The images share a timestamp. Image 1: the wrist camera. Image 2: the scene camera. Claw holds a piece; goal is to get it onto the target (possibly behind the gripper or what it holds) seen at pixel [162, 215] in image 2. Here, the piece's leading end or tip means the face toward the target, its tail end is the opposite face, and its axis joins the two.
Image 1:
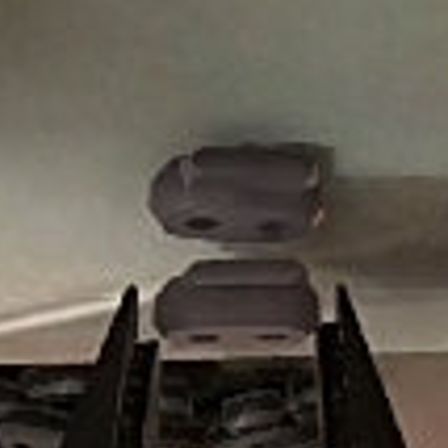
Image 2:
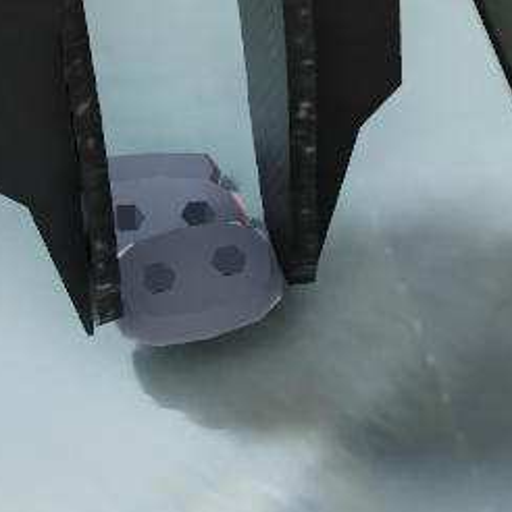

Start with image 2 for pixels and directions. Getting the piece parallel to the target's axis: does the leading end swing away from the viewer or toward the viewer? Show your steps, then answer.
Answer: Leading end at (192, 297)
10 mm back along its center line: (193, 257)
If it were straight, that would be at (194, 254)
The difference has a component of 3.1 px toward the viewer
At about 7.01 px/mm, that's 3.1 / 7.01 = 0.4 mm
Its tail end leans asin(0.4 / 10) = 2° that way, so its leading end points away from the viewer
Answer: toward

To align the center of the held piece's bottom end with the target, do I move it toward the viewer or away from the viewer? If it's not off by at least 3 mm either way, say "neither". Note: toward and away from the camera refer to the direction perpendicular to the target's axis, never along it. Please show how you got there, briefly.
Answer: Image 2: leading end at (192, 297), target at (162, 215)
Image 1: leading end at (236, 284), target at (237, 225)
Let g be the gap along the axis, d the offset away from image 2's camera, and s the offset to the right in image 2
s ≈ 4.1 mm
In image 2 it looks -10.0 mm out along the axis: 0.55 g + 0.84 d - 0.01 s = -10.0
In image 1 it looks 7.9 mm out along the axis: 0.93 g - 0.35 d + 0.11 s = 7.9
Solving: g = 2.8 mm, d = -13.7 mm
Answer: away
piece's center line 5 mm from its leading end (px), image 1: (236, 321)
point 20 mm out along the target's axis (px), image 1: (240, 389)
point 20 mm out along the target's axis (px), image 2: (164, 123)
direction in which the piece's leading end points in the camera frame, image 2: [-0.15, 0.37, 0.92]
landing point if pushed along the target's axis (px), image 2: (192, 309)
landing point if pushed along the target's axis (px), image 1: (236, 264)
